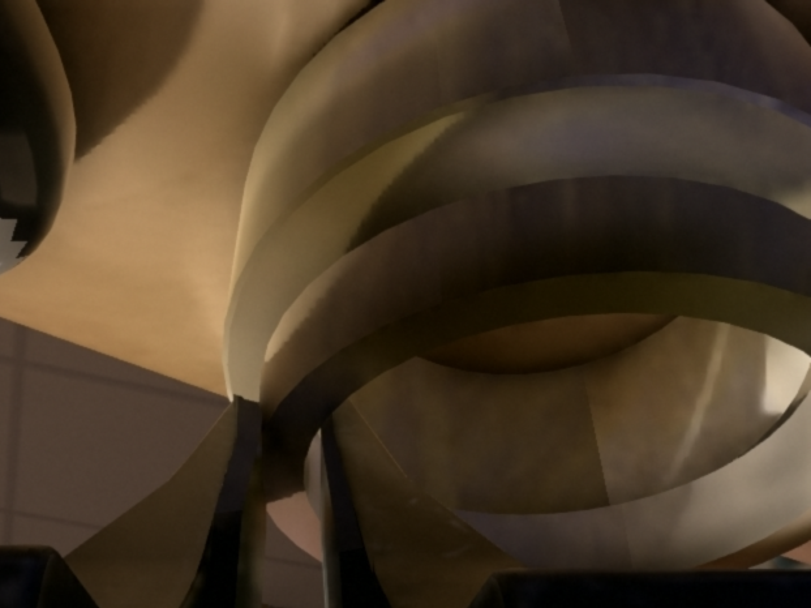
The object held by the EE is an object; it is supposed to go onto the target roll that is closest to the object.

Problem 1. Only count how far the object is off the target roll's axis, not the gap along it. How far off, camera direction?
6 mm too close to the camera.
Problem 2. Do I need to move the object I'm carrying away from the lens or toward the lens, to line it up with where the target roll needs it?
I need to move it away from the lens.
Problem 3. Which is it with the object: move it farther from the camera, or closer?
Move it farther from the camera, 6 mm.
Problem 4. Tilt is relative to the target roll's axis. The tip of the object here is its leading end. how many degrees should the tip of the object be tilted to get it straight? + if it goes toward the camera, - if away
-7°
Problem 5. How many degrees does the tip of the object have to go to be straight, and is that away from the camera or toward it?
7°, away from the camera
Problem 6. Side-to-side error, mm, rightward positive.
-1 mm
